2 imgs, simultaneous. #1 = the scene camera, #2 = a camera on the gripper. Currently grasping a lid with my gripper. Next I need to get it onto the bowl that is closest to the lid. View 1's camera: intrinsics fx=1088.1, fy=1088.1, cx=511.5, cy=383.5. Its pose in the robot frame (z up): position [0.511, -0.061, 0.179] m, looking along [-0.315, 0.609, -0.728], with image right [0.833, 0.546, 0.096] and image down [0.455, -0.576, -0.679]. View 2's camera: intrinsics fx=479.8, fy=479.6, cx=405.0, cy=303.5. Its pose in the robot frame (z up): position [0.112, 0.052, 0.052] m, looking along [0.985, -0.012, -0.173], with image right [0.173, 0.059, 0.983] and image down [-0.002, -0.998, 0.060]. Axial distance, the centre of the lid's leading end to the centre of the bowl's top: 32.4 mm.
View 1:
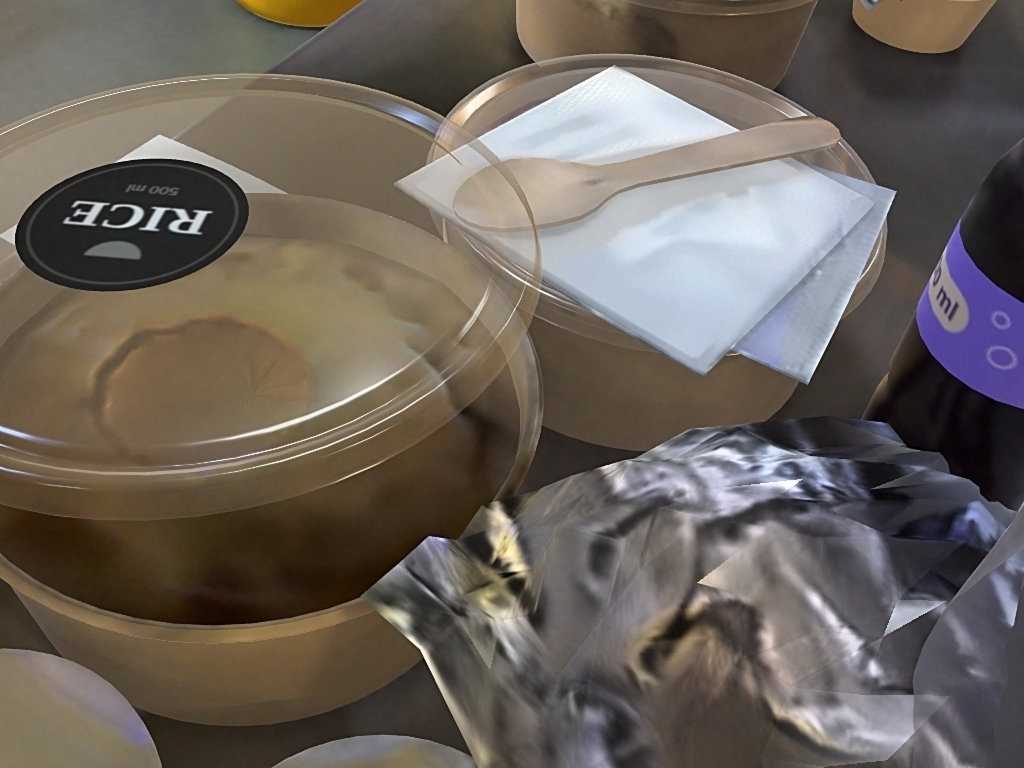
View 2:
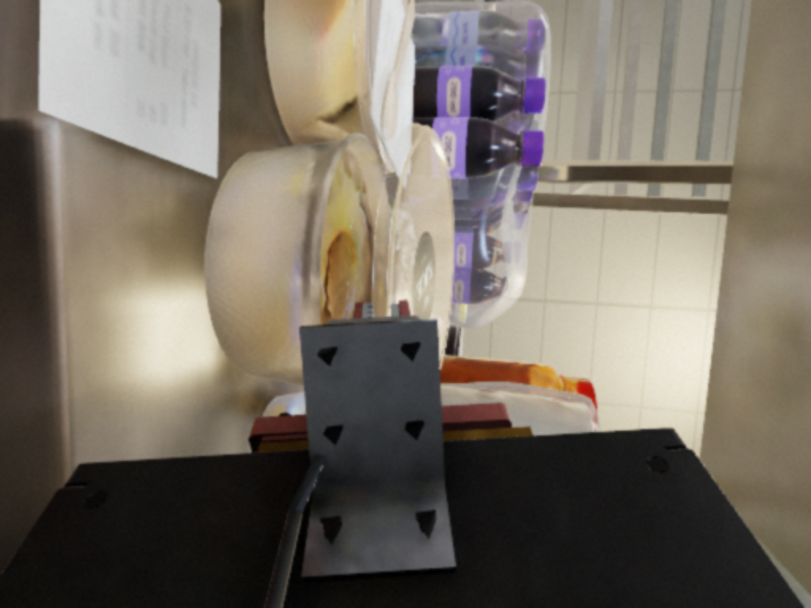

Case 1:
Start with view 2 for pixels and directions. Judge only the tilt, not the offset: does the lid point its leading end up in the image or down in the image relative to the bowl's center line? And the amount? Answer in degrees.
down, 0.4 deg
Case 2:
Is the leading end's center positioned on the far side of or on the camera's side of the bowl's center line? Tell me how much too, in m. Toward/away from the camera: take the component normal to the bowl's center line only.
camera's side, 0.008 m
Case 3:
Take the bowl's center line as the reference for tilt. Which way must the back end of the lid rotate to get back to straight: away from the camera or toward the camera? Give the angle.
Away from the camera, 5.3°
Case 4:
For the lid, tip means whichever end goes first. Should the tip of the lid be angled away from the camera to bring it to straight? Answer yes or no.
no
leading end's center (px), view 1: [208, 258]
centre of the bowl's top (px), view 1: [248, 372]
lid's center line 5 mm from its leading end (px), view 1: [204, 240]
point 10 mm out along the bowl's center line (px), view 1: [245, 343]
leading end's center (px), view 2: [418, 272]
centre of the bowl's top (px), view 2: [363, 269]
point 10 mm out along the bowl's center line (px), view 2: [381, 270]
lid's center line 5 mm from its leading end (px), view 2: [428, 272]
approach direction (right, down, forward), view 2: [-0.98, -0.06, 0.17]
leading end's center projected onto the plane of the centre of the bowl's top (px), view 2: [360, 269]
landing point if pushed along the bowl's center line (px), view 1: [222, 359]
